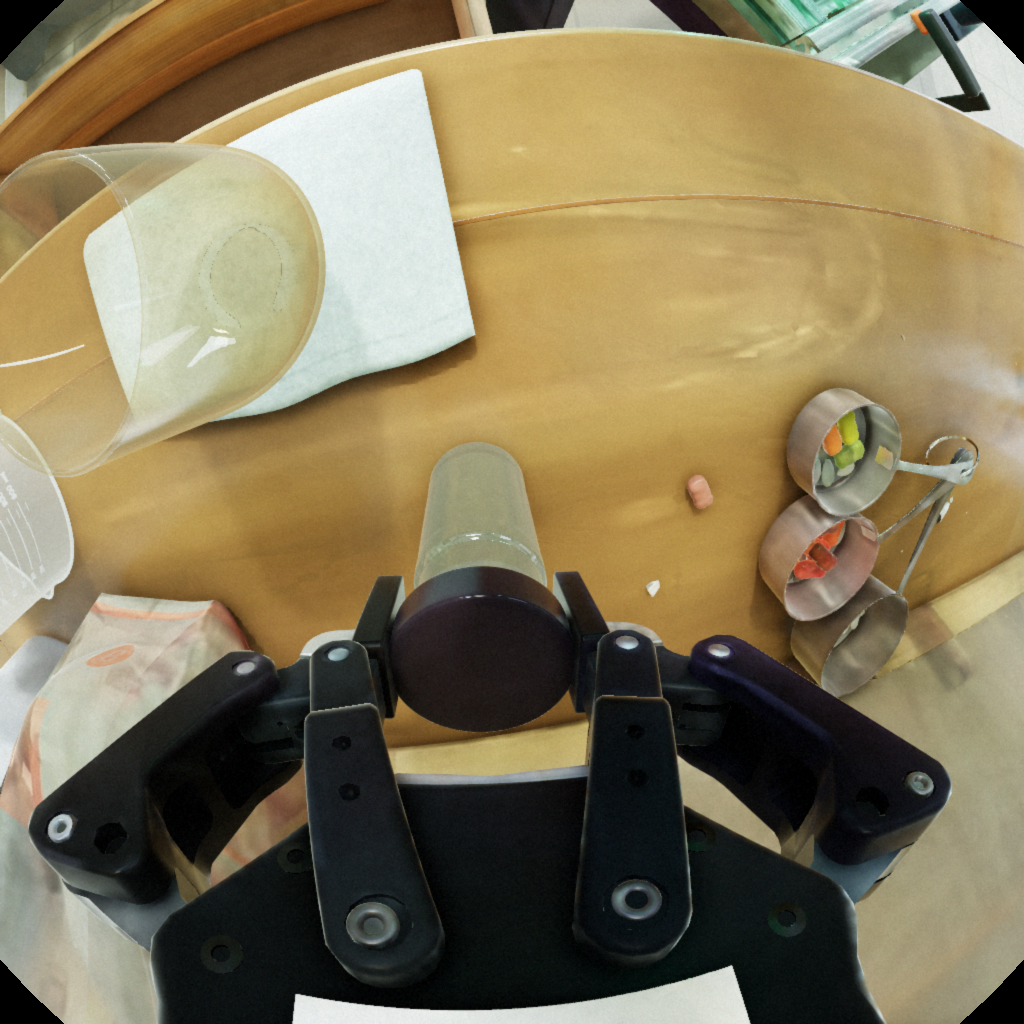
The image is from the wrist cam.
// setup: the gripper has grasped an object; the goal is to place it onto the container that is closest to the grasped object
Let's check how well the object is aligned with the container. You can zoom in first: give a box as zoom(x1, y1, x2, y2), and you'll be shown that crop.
zoom(360, 480, 650, 770)
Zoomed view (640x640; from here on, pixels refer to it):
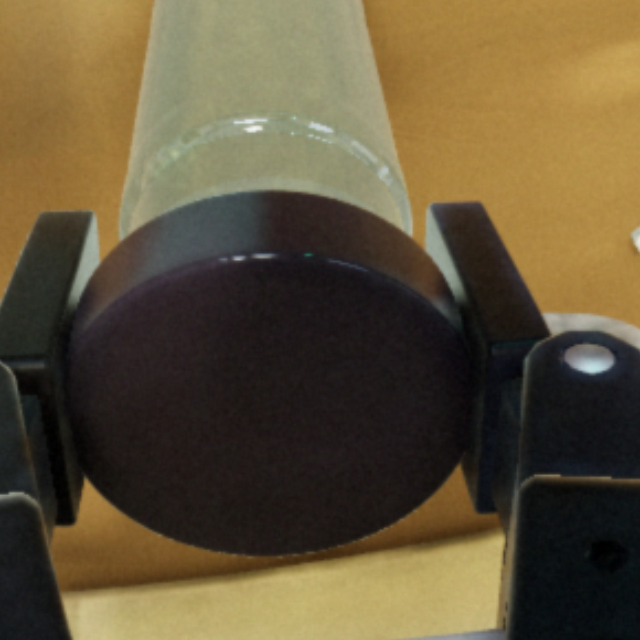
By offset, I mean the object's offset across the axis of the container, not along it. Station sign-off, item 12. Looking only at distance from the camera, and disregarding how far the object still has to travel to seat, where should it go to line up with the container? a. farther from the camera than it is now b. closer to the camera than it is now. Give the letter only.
a
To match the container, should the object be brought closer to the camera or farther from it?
Farther
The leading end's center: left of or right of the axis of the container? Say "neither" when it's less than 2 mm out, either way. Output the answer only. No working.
neither
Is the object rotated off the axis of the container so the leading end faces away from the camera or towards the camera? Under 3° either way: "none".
Away
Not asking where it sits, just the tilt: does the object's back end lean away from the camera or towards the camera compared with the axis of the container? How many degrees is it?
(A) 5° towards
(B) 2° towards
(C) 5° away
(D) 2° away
A
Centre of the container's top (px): (268, 295)
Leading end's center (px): (267, 355)
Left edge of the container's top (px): (122, 299)
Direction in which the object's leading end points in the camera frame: [-0.08, -0.41, 0.91]
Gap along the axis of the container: 19 mm
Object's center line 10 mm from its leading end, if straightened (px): (270, 421)
